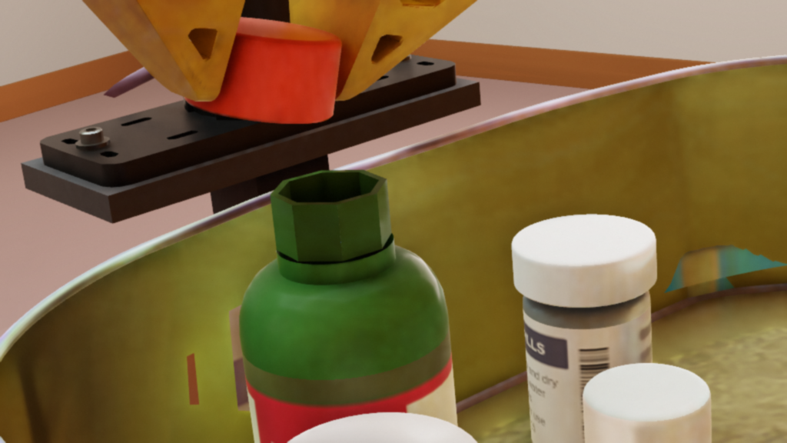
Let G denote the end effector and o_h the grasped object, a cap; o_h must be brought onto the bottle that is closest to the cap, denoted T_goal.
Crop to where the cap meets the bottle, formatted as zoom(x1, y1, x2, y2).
zoom(60, 0, 490, 430)
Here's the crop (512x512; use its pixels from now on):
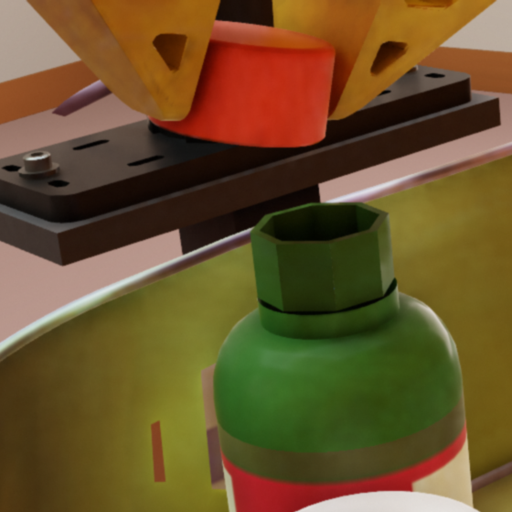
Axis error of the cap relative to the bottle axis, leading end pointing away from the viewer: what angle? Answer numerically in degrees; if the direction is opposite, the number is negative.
-3
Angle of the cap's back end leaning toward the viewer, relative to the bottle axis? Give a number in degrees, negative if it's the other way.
-3
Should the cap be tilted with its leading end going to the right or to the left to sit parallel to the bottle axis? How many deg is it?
Right, 13°
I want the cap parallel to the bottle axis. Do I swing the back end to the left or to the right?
Left
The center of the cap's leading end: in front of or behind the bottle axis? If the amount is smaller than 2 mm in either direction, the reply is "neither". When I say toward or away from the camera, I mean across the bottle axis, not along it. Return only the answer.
neither
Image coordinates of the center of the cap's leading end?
(236, 128)
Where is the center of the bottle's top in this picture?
(320, 221)
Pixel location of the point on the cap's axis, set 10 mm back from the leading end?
(243, 63)
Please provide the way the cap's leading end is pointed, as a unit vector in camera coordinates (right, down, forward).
[-0.13, 0.96, 0.25]
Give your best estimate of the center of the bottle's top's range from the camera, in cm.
25.5 cm
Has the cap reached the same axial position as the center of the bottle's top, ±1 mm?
No
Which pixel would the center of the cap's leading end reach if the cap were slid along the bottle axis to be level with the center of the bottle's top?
(249, 231)
